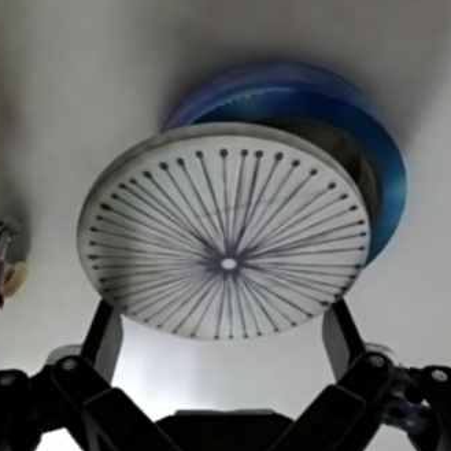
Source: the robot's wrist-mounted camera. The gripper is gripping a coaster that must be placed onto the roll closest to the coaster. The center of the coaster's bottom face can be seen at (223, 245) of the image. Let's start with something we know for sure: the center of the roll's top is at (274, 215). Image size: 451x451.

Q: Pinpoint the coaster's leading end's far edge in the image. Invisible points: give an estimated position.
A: (235, 327)

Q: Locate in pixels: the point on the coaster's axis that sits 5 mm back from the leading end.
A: (223, 255)

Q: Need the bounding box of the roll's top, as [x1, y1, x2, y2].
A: [145, 90, 407, 302]

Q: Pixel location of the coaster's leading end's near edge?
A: (204, 120)

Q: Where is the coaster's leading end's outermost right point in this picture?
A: (365, 233)

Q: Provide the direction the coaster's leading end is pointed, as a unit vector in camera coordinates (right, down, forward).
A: [-0.02, -0.72, 0.69]

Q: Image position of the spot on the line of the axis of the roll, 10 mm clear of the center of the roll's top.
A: (277, 232)

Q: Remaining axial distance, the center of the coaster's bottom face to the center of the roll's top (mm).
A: 10.3 mm

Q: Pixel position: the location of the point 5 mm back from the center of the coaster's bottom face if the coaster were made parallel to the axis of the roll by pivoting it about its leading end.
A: (223, 254)

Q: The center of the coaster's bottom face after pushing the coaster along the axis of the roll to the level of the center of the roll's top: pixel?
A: (223, 228)

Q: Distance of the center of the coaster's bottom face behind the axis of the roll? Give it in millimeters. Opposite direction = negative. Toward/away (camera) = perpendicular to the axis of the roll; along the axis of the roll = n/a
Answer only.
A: 3.5

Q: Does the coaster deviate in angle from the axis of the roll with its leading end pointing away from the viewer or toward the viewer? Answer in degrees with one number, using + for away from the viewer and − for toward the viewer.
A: -4

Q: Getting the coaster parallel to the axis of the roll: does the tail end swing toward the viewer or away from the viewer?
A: toward

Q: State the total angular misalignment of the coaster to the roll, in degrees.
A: 4 degrees
